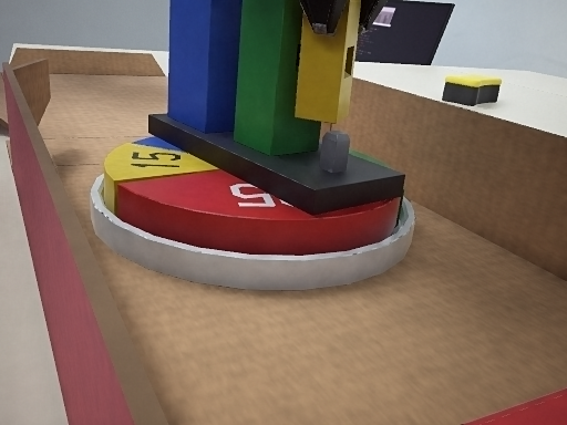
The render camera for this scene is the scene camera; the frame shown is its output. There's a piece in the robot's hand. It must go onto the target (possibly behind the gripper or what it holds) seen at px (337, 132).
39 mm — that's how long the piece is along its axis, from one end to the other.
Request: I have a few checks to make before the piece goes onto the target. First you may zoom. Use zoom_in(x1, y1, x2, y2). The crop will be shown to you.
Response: zoom_in(250, 30, 400, 180)
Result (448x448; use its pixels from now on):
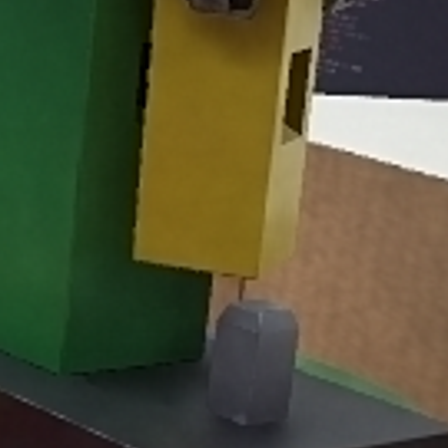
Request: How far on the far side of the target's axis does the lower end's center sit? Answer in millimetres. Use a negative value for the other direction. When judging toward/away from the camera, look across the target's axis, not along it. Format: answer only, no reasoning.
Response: 8
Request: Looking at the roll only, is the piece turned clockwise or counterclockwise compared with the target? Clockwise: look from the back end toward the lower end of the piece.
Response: counterclockwise
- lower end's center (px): (214, 258)
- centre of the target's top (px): (260, 305)
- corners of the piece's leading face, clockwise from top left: (131, 260), (175, 238), (293, 257), (257, 281)
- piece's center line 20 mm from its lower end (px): (233, 71)
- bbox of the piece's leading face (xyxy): [131, 238, 293, 281]
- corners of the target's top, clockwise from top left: (221, 300), (261, 297), (299, 309), (260, 313)
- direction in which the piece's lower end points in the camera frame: [-0.07, 0.92, 0.38]
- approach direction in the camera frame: [-0.09, 0.93, 0.35]
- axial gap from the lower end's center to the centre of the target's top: 3 mm
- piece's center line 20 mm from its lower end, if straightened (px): (236, 71)
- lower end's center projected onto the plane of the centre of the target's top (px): (211, 284)
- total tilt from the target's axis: 2.0°
